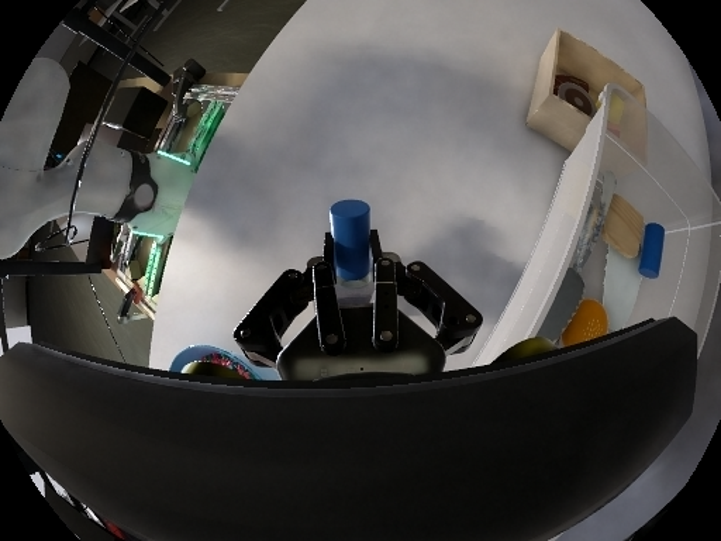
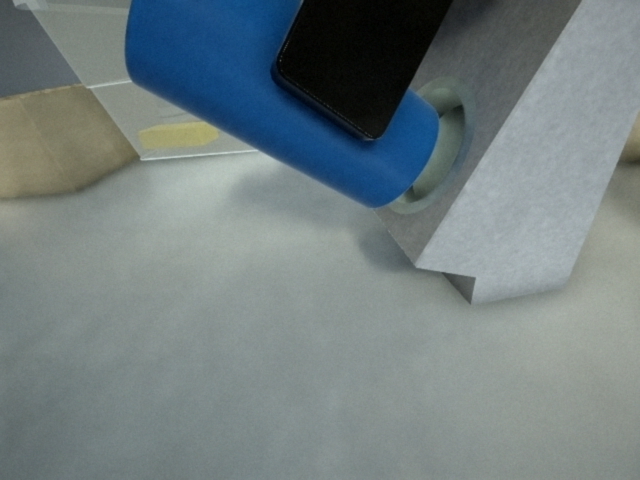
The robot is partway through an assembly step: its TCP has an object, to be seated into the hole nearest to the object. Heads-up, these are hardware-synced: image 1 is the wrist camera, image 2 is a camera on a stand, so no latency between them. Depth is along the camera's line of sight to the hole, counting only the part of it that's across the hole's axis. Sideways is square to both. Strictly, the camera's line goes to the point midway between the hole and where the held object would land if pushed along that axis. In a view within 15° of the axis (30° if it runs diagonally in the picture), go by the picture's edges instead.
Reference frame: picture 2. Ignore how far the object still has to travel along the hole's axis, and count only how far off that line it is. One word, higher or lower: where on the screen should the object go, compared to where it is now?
higher
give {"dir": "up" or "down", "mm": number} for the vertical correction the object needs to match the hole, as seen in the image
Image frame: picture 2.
{"dir": "up", "mm": 4.3}
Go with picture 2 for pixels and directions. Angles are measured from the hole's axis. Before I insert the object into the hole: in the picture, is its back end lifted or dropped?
Lifted
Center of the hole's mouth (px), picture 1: [353, 278]
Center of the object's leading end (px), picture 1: [353, 269]
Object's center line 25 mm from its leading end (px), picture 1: [351, 245]
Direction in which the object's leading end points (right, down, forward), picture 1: [0.02, 0.76, 0.65]
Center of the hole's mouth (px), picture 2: [417, 147]
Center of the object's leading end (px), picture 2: [395, 159]
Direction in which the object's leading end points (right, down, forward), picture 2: [0.84, 0.37, 0.40]
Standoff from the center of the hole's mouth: 5.7 mm
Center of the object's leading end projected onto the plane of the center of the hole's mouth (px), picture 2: [412, 164]
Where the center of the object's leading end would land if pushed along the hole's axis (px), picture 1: [353, 275]
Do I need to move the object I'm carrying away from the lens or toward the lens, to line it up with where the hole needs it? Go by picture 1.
I need to move it toward the lens.
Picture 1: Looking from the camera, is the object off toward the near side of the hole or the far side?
Far side
